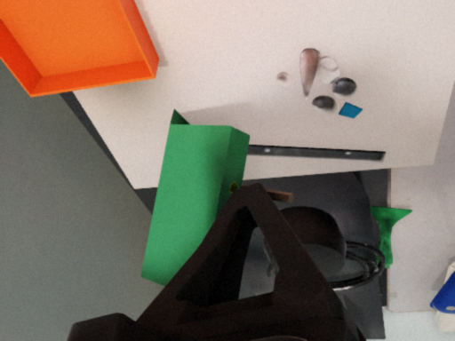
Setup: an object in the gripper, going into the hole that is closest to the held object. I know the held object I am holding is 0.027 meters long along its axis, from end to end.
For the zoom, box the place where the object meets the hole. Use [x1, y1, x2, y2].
[200, 130, 330, 260]
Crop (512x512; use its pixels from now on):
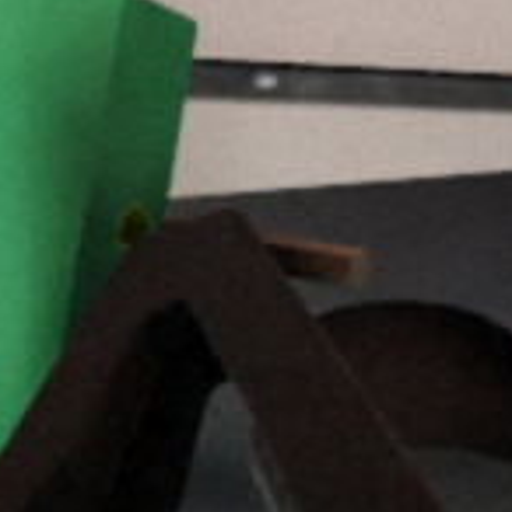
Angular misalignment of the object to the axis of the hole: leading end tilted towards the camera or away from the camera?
away
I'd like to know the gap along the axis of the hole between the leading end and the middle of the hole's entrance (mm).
8 mm
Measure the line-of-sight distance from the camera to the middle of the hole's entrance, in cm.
17.7 cm
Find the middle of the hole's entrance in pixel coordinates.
(133, 229)
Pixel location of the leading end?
(168, 236)
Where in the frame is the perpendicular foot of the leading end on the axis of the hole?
(186, 236)
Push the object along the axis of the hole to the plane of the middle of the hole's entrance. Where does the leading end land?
(115, 228)
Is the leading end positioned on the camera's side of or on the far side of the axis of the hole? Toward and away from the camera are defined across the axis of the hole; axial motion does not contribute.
camera's side
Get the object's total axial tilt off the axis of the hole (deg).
7.5°
